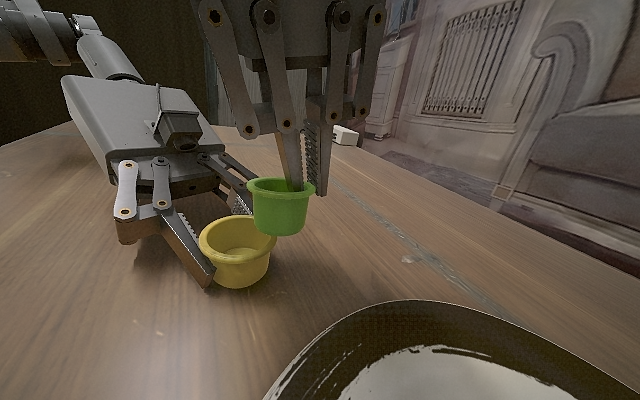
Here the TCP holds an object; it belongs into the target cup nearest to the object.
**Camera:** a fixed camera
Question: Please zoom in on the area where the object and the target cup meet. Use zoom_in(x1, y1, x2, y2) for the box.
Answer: zoom_in(160, 120, 410, 370)
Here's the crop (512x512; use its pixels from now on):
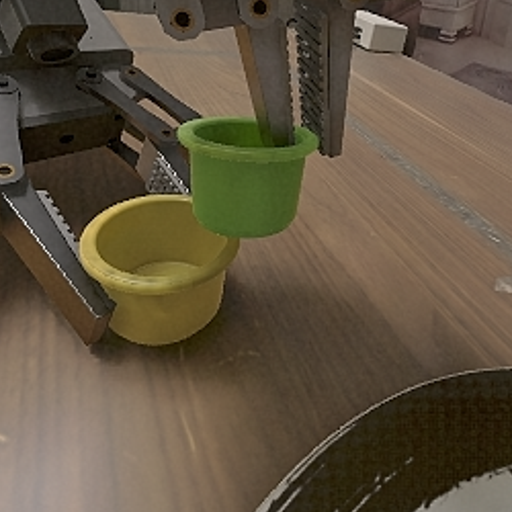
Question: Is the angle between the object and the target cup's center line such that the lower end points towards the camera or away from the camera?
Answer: Towards
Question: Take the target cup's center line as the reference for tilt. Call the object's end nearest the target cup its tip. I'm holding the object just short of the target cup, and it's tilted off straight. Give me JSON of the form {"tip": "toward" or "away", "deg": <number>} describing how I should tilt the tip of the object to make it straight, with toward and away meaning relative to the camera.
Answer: {"tip": "away", "deg": 9}
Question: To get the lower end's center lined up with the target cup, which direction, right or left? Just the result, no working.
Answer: Left
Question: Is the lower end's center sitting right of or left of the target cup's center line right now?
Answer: Right
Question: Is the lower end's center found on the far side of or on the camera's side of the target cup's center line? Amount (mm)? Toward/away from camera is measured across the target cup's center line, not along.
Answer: Far side, 4.4 mm
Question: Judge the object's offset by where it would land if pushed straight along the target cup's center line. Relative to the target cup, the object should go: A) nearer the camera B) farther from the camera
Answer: A
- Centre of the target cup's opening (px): (164, 232)
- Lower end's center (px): (245, 216)
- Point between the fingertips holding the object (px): (299, 140)
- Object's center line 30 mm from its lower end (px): (249, 142)
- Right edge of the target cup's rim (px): (228, 232)
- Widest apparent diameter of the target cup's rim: 134 px
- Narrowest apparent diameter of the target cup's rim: 75 px
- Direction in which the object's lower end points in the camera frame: [-0.11, 0.95, 0.30]
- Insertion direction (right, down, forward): [-0.17, 0.88, 0.44]
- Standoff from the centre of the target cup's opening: 4.6 mm
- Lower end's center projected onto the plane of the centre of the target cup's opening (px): (244, 226)
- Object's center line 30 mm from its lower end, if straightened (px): (252, 147)
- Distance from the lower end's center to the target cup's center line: 29.4 mm
